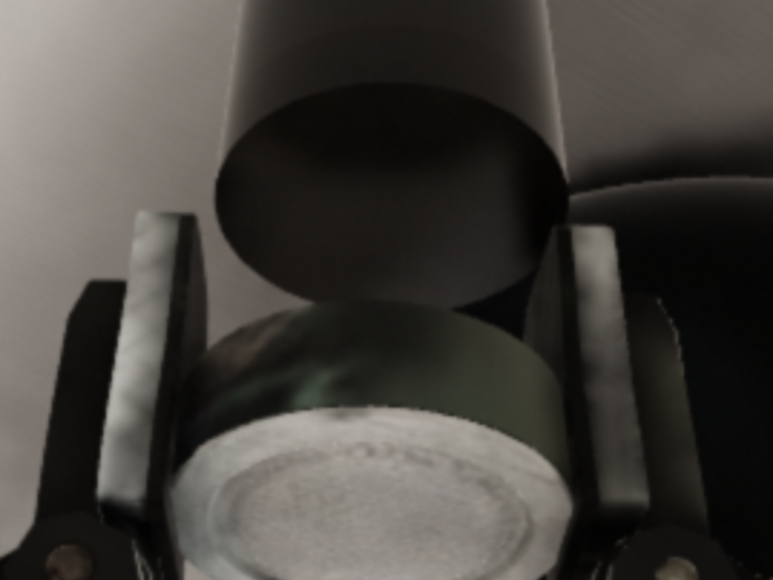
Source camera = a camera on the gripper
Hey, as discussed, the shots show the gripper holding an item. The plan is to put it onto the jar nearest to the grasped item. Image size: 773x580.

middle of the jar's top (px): (391, 211)
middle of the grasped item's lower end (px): (372, 426)
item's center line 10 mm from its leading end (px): (370, 508)
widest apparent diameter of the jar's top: 354 px
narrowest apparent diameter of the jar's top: 230 px
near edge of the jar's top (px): (394, 81)
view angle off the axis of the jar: 49 deg
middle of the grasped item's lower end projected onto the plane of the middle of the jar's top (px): (375, 234)

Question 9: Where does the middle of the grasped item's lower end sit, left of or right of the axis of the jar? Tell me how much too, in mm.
1.8 mm left

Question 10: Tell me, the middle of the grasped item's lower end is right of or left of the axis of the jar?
left

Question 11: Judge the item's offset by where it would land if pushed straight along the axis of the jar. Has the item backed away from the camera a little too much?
Yes

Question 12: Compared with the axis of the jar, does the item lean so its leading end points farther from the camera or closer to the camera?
farther

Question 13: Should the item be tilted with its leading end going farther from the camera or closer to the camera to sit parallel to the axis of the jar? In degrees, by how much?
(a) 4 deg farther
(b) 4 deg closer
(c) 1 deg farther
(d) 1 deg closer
b

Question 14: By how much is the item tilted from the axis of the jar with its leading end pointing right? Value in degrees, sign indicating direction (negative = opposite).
0
